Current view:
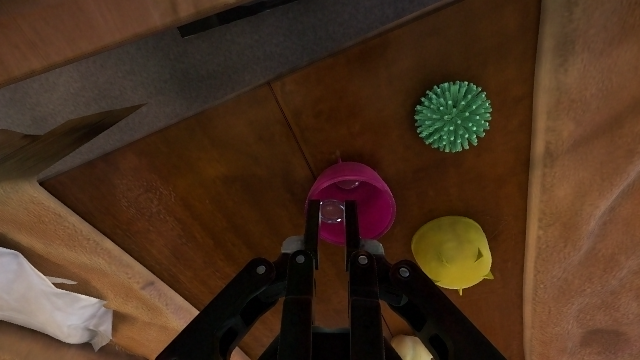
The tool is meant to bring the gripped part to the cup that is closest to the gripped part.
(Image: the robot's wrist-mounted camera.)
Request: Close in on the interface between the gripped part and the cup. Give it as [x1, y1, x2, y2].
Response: [190, 90, 400, 300]
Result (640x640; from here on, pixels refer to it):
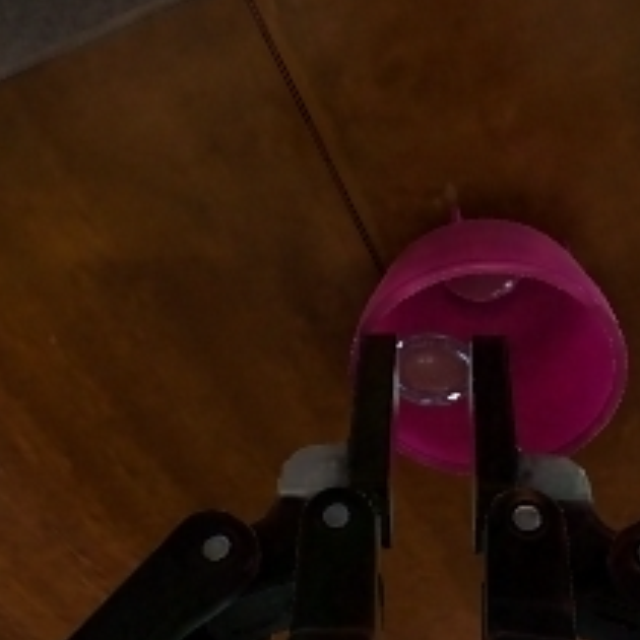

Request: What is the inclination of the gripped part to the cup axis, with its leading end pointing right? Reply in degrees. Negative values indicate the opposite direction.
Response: 0

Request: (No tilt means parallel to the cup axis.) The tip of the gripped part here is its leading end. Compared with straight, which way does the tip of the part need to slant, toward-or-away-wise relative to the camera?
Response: Away from the camera

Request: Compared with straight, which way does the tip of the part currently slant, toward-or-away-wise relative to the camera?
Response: Toward the camera

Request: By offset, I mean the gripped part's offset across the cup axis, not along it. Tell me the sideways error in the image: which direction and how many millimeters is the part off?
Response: Left, 11.6 mm

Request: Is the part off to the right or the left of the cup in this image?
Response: The left

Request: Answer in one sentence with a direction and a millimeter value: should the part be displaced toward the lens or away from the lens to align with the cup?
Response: It should be displaced 7.6 mm away from the lens.

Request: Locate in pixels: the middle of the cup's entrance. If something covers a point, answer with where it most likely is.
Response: (487, 380)

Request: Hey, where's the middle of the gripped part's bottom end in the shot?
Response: (431, 359)

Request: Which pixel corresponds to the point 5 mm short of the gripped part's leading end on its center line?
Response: (431, 377)

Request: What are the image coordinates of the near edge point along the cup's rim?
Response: (486, 273)

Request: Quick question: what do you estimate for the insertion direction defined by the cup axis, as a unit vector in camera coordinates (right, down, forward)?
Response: [0.04, -0.54, 0.84]

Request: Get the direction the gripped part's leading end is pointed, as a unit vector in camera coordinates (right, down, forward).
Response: [0.03, -0.62, 0.78]

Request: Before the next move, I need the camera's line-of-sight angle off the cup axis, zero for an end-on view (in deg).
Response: 40 degrees

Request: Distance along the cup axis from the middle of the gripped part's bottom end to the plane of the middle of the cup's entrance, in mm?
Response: 2.1 mm

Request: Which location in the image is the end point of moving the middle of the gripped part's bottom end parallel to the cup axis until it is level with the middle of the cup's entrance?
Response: (431, 353)

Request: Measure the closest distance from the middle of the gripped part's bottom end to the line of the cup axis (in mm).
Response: 13.8 mm
